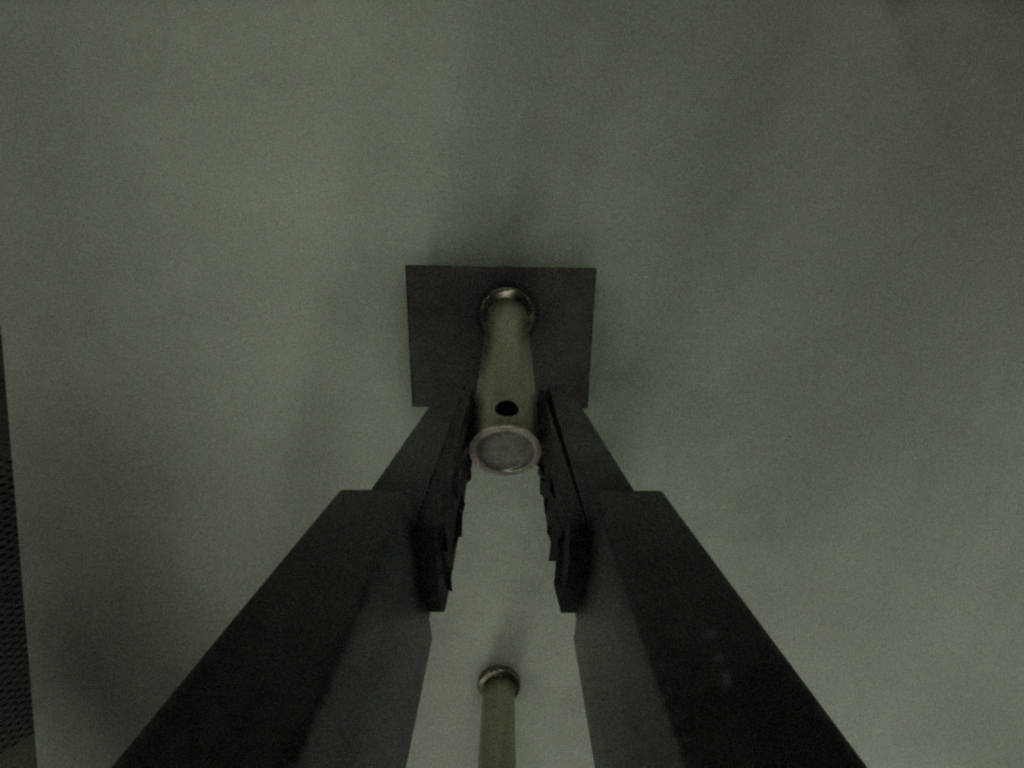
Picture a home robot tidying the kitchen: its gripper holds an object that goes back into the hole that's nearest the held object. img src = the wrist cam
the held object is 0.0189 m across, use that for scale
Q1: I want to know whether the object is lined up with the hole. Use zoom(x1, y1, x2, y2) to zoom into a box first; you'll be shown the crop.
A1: zoom(380, 140, 730, 490)
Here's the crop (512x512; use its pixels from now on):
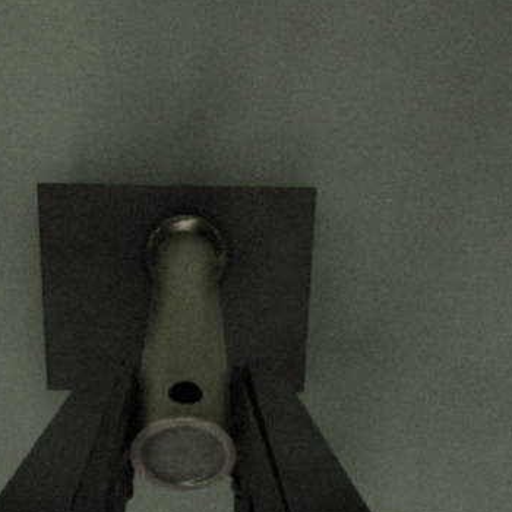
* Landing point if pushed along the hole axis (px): (186, 255)
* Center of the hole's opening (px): (187, 255)
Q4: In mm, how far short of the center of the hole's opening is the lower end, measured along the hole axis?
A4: Unclear from nearly end-on: probably 5 to 19 mm. A look from the side would settle it.
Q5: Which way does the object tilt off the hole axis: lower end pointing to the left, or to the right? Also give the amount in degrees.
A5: 0.1° right
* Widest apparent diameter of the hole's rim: 83 px
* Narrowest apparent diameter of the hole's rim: 80 px
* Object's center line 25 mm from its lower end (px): (185, 305)
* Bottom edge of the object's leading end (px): (186, 289)
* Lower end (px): (186, 253)
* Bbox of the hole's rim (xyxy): [146, 213, 227, 295]
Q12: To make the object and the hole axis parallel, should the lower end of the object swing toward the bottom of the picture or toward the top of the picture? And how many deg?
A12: 24.7° down
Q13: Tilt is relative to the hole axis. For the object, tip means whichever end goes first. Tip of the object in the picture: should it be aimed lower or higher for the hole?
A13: lower
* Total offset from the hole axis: 0.2 mm
